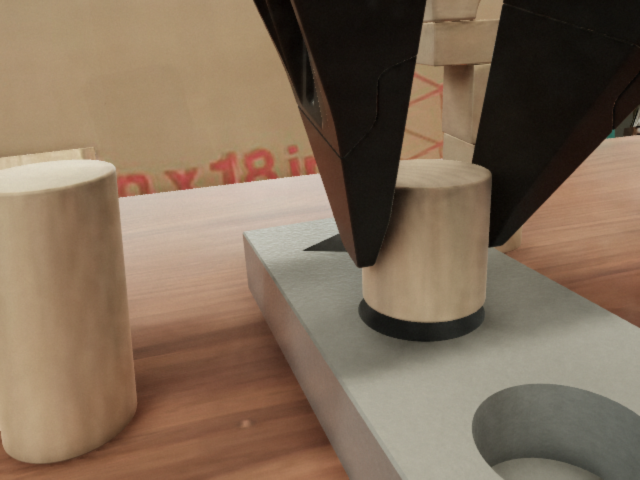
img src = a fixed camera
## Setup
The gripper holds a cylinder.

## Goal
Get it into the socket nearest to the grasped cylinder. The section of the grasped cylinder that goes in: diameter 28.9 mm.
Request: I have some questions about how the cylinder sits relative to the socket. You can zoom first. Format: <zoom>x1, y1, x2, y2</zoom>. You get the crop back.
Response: <zoom>320, 90, 610, 380</zoom>
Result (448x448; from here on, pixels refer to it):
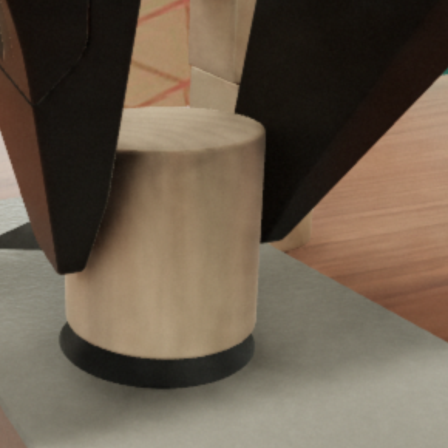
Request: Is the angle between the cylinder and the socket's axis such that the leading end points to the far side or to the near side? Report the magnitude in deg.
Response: near side, 1°
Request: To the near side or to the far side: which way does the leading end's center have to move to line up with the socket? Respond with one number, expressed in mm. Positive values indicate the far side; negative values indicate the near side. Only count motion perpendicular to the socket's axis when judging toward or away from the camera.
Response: 2.5
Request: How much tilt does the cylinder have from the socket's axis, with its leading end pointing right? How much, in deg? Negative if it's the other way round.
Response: 0
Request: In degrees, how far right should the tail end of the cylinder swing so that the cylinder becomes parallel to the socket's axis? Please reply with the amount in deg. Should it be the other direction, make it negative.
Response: 0
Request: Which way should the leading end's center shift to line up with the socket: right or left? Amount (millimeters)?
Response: left, 0.6 mm
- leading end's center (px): (158, 316)
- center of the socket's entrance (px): (154, 338)
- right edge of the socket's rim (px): (254, 341)
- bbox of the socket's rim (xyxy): [59, 296, 254, 388]
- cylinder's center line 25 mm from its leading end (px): (162, 160)
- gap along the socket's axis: 5.1 mm
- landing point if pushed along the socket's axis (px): (158, 345)
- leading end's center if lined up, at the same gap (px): (155, 309)
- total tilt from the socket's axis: 1°
